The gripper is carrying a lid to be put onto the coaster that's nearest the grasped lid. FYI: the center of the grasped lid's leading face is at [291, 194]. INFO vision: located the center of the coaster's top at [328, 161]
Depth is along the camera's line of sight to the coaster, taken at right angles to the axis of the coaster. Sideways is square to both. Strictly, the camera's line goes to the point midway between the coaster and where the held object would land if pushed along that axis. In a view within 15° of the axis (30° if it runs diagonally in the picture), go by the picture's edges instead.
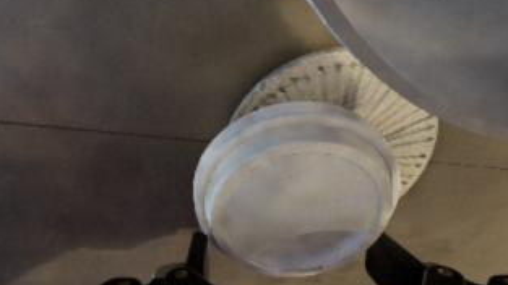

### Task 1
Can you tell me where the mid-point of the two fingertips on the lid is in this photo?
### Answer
[282, 240]
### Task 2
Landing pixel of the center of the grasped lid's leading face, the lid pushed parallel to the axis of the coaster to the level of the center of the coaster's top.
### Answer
[284, 174]
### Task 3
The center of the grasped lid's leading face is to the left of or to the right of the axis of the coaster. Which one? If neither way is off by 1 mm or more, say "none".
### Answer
Left
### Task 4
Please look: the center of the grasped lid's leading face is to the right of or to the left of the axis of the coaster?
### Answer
Left
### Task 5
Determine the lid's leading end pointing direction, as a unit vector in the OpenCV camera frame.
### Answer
[0.00, -0.58, 0.82]
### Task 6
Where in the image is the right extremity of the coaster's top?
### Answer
[439, 113]
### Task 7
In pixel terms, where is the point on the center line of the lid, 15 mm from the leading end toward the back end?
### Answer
[297, 216]
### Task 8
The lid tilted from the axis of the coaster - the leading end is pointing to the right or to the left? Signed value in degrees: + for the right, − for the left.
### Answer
3
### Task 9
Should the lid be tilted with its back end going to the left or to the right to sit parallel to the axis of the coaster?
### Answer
Right
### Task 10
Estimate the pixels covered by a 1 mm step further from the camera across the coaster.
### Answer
1.6
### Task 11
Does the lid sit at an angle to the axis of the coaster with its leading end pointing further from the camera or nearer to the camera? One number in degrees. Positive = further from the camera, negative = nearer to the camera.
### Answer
2
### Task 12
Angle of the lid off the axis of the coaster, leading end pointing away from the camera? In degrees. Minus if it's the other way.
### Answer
2
